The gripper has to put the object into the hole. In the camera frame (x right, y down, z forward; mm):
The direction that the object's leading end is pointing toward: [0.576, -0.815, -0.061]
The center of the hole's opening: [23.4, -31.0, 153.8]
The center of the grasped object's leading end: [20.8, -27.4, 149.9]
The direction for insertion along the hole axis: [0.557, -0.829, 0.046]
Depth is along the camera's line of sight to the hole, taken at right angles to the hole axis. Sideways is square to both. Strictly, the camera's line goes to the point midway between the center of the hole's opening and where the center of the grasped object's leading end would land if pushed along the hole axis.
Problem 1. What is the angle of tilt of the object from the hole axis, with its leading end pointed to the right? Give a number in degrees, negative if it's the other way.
+1
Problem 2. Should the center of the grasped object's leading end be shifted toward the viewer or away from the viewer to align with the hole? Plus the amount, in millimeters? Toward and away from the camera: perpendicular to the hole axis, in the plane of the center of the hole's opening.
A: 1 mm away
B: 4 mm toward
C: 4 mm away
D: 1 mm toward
C
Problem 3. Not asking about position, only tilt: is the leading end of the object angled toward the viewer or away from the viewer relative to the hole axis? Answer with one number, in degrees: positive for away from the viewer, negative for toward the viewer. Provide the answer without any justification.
-6
